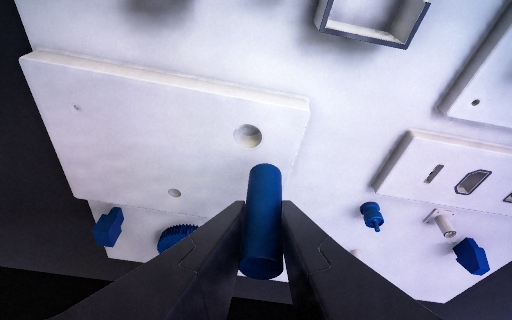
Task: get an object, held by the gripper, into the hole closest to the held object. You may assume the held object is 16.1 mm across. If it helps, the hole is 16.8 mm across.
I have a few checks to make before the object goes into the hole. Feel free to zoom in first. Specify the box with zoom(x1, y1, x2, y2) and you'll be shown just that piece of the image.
zoom(160, 80, 390, 310)
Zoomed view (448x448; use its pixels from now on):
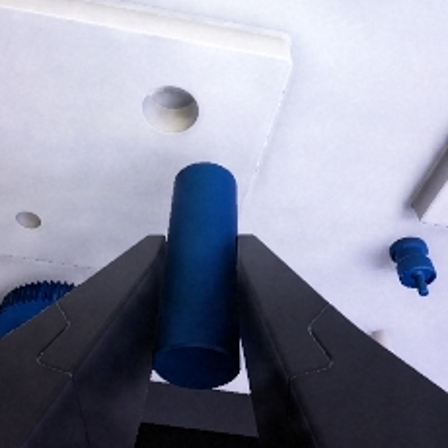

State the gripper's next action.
Shift the object 11 mm left and 2 mm closer to the camera. Then push it straight in.

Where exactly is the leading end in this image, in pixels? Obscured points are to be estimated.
[205, 185]

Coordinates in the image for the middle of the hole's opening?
[170, 111]

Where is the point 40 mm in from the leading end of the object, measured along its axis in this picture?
[198, 323]

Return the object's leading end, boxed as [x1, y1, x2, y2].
[174, 160, 236, 207]

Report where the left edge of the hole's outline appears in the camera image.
[141, 108]

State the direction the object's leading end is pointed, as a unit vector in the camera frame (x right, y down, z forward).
[0.06, -0.63, 0.77]

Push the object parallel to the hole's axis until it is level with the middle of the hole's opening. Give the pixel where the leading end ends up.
[207, 120]
